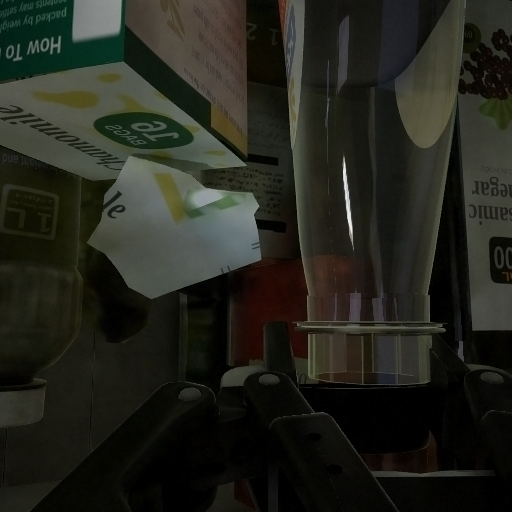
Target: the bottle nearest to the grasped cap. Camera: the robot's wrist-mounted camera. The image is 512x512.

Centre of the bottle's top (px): [368, 377]
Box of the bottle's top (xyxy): [308, 371, 431, 385]

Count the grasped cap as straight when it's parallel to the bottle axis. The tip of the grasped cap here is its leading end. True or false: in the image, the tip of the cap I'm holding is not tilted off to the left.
False

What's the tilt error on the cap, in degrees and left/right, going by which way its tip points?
2° left
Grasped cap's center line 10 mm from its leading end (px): [355, 421]

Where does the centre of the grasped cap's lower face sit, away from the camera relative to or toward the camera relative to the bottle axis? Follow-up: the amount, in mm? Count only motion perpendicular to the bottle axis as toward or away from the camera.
Can't tell exactly from this view: probably between 8.0 mm toward and 3.0 mm away. I'd look again from closer, or from another side.

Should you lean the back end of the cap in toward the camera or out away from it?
away

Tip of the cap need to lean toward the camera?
Yes

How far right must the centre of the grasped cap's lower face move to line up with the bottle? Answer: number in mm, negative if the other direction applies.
+4.0

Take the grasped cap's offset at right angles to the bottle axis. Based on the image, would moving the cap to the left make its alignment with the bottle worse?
Yes
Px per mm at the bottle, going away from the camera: 0.4
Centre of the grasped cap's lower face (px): [353, 384]
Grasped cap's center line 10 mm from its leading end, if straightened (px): [354, 420]
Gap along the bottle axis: 2.2 mm
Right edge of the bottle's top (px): [431, 379]
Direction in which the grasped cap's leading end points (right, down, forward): [-0.01, -0.98, 0.20]
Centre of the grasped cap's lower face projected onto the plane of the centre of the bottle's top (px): [353, 377]
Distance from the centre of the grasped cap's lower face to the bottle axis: 4.1 mm
